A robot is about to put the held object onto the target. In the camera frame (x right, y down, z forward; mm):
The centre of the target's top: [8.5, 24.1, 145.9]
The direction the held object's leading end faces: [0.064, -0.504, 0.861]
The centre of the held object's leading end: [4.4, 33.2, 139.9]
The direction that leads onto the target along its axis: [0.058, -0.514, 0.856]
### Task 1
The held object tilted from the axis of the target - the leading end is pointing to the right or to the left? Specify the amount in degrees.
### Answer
0°
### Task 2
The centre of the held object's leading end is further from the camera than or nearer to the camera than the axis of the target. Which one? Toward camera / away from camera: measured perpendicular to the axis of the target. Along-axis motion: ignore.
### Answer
Further
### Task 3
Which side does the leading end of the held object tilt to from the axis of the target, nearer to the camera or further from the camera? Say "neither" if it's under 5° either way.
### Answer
neither
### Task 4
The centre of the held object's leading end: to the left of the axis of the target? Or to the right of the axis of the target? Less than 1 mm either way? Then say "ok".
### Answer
Left
